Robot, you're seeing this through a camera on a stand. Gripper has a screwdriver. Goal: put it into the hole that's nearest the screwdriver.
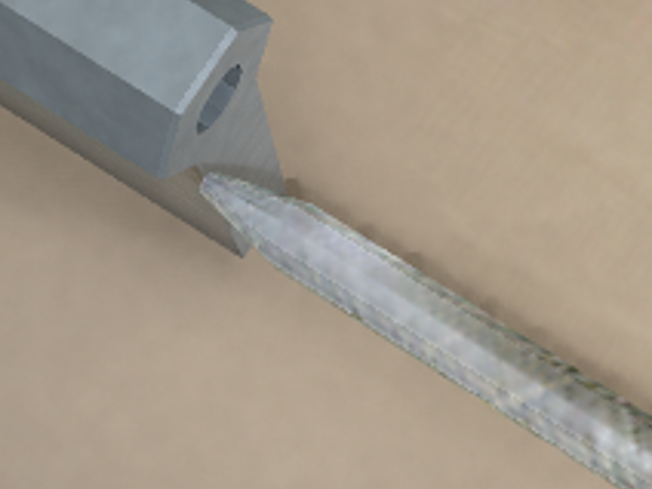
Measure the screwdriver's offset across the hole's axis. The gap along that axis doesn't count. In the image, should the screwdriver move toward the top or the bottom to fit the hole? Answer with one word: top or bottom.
top
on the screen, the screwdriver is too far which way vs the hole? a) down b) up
a
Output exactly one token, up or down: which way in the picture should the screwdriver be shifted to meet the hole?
up
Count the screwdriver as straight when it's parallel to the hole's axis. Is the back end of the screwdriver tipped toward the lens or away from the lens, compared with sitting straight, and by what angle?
Toward the lens, 19°
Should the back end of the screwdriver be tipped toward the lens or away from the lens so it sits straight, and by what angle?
Away from the lens, 19°
